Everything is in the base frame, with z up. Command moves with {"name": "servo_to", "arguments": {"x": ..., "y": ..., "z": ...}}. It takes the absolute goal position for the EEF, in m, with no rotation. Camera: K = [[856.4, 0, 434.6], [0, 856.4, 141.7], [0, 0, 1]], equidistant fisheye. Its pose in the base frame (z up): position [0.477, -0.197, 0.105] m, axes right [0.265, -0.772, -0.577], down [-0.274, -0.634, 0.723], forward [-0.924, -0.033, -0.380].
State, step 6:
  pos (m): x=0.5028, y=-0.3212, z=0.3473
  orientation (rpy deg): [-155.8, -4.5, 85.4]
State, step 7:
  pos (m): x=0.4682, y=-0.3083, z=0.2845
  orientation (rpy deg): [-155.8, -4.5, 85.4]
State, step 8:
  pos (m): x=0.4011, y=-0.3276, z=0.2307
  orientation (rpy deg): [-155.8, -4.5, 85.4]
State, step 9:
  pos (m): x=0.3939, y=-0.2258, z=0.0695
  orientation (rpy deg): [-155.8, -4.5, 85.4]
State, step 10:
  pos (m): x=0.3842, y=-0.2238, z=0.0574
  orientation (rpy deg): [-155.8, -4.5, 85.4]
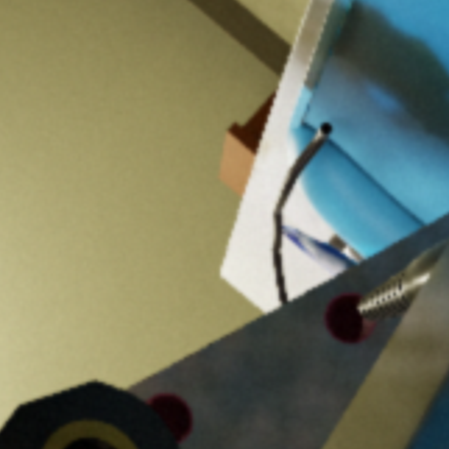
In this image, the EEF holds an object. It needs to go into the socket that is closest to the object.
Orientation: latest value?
[-155.8, -4.5, 85.4]
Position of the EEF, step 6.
x=0.5028, y=-0.3212, z=0.3473
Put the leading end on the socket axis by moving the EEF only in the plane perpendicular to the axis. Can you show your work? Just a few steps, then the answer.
Now at x=0.3842, y=-0.2238, z=0.0574
Move by x=0.0000, y=0.0006, z=0.0015
x: 0.3842 + 0.0000 = 0.3842
y: -0.2238 + 0.0006 = -0.2232
z: 0.0574 + 0.0015 = 0.0589
So: {"name": "servo_to", "arguments": {"x": 0.3842, "y": -0.2232, "z": 0.0589}}
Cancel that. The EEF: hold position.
{"name": "servo_to", "arguments": {"x": 0.3842, "y": -0.2238, "z": 0.0574}}
